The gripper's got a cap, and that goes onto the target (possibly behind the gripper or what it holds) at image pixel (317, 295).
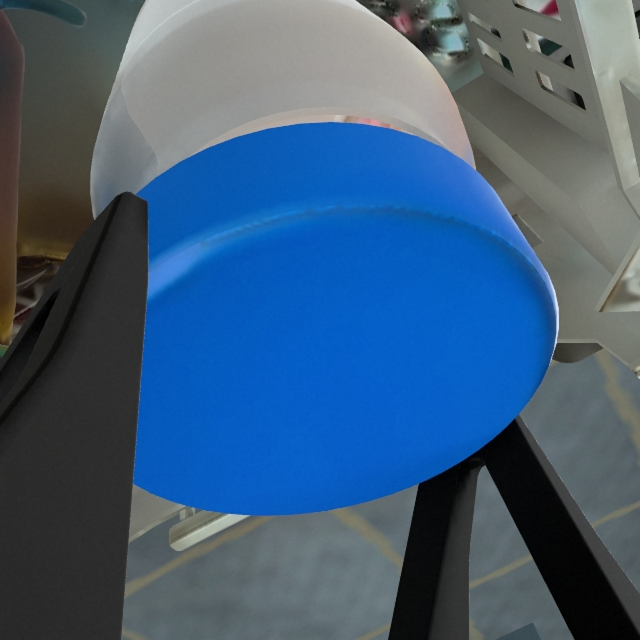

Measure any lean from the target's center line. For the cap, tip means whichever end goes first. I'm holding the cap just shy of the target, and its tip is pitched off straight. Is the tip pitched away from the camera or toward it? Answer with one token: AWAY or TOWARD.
TOWARD
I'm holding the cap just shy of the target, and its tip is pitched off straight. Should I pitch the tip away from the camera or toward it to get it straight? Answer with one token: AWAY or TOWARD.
AWAY
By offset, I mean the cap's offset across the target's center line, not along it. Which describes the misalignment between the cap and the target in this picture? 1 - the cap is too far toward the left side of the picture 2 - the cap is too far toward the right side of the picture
1
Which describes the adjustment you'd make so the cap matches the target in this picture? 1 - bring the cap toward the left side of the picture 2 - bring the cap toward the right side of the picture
2
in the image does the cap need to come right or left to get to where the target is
right
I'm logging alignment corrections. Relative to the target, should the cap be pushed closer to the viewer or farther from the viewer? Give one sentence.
It should be pushed farther from the viewer.
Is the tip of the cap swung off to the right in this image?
Yes.
